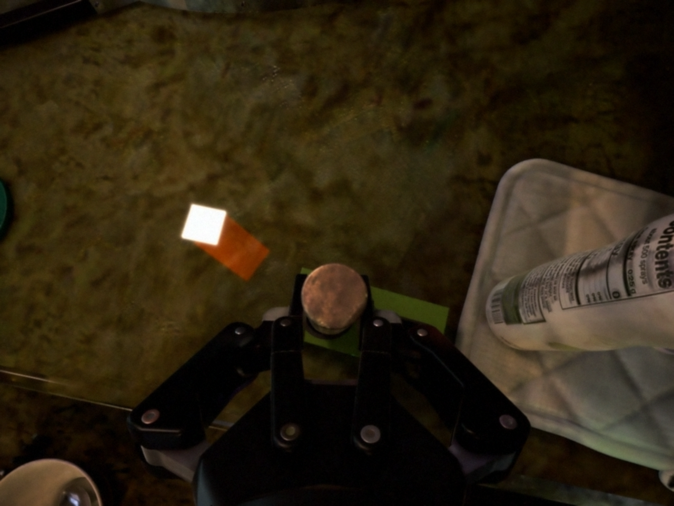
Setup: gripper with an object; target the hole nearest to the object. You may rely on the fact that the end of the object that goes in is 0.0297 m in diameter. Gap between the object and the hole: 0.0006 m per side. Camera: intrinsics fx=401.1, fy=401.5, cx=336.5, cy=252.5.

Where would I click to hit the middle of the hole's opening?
(327, 310)
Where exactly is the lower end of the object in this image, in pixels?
(330, 310)
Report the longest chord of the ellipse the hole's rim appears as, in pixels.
49
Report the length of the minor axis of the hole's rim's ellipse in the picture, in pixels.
48
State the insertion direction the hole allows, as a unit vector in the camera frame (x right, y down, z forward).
[-0.02, 0.22, 0.98]
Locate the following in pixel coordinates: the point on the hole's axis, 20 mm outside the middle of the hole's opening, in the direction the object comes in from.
(327, 307)
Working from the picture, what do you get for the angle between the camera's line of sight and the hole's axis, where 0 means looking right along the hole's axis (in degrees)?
4.6
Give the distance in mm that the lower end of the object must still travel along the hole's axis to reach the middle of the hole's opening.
Unclear from nearly end-on: probably 0 to 15 mm. A side view would settle it.
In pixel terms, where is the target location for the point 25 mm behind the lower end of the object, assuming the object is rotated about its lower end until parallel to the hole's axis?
(330, 307)
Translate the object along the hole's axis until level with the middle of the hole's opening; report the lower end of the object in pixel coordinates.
(330, 311)
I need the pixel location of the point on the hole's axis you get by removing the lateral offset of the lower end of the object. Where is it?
(327, 310)
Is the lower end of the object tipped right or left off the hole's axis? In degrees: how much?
0.9° left
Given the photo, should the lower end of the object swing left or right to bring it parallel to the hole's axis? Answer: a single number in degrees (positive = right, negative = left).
0.9
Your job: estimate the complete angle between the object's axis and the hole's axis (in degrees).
1.0
